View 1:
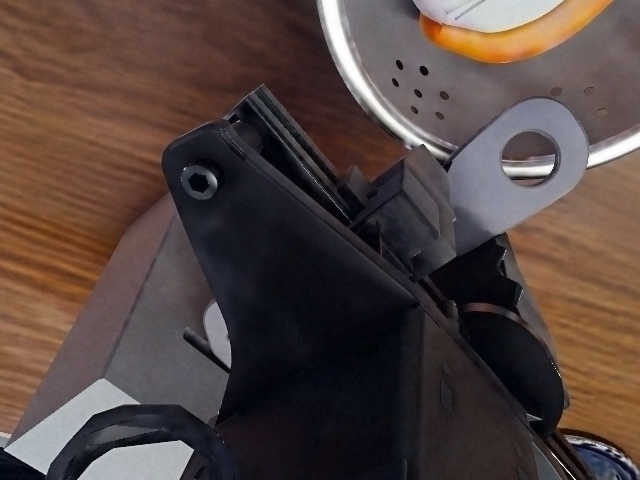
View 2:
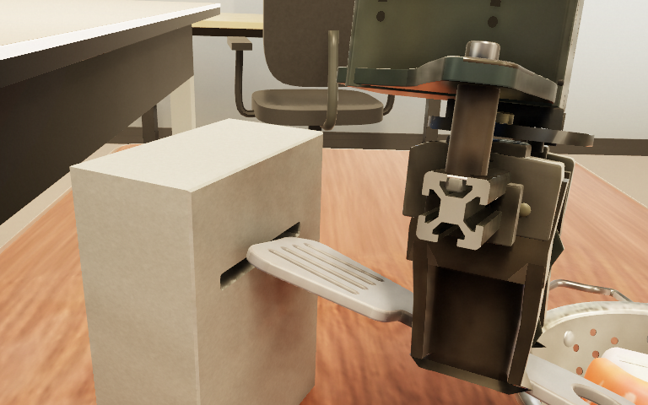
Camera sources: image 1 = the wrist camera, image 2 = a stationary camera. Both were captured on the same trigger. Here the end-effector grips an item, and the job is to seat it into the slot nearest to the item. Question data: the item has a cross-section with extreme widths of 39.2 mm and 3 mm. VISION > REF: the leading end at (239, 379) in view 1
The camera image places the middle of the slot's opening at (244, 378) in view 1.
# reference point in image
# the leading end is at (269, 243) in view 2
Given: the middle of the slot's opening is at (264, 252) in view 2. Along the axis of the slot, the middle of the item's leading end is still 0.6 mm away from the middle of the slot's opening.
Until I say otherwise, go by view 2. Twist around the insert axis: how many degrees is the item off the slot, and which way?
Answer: 17°, clockwise
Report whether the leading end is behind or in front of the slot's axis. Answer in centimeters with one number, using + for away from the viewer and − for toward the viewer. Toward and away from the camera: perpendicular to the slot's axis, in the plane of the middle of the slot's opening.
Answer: 0.07
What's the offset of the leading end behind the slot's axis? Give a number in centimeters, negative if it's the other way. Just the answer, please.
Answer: 0.07
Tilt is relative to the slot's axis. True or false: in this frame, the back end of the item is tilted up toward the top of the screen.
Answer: False
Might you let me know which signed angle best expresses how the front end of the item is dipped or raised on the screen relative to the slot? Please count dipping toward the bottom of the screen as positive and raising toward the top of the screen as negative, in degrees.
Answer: -12°
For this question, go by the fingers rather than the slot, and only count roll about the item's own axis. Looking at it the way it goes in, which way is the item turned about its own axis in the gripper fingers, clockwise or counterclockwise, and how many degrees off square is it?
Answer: 5° clockwise
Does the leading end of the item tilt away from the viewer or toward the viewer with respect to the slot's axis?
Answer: Toward
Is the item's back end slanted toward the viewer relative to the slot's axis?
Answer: No
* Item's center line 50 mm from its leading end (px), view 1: (397, 257)
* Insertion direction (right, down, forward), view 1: [-0.75, 0.54, 0.38]
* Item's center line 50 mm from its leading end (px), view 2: (441, 328)
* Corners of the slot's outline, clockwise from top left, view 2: (220, 275), (300, 220), (299, 234), (220, 292)
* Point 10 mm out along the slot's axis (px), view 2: (297, 260)
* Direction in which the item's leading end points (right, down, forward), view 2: [-0.85, -0.38, 0.35]
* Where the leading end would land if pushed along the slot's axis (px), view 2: (268, 242)
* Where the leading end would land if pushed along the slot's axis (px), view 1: (237, 380)
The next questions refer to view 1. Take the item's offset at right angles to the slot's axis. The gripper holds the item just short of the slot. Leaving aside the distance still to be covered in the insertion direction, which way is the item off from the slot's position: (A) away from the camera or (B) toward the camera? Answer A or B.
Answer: B
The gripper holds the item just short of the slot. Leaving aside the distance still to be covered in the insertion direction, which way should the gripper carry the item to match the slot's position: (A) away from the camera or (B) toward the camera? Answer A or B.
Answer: A
